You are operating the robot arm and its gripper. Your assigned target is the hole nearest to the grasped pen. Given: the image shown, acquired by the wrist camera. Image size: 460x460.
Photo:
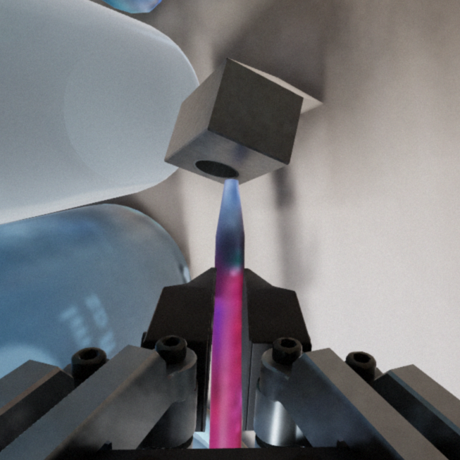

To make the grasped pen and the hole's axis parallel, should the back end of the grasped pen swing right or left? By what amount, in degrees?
Left, 13 deg
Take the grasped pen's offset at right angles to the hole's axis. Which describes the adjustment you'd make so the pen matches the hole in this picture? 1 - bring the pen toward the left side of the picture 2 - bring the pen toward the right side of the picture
1
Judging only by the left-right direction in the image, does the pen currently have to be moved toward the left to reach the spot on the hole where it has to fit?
Yes
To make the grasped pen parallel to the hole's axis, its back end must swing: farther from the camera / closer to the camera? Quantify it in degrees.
Closer, 10 deg
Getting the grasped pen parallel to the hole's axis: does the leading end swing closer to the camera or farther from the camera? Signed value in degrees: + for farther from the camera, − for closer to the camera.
10
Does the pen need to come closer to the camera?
No.
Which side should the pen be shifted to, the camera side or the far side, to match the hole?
The far side, 4.7 mm.
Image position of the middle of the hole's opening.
(216, 169)
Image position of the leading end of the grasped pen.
(231, 180)
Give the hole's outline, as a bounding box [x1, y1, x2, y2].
[195, 160, 236, 177]
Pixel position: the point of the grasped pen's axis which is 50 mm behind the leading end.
(227, 335)
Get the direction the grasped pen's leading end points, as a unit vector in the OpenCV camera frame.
[0.01, -0.99, 0.12]
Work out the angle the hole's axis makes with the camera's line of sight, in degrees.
71 deg
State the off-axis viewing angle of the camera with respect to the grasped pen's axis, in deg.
82 deg
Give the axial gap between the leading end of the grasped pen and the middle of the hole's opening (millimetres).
3.9 mm
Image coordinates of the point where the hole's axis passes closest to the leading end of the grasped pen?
(213, 179)
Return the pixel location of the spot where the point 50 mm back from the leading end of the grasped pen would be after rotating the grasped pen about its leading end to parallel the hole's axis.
(191, 335)
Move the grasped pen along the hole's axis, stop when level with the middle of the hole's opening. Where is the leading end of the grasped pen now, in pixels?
(234, 169)
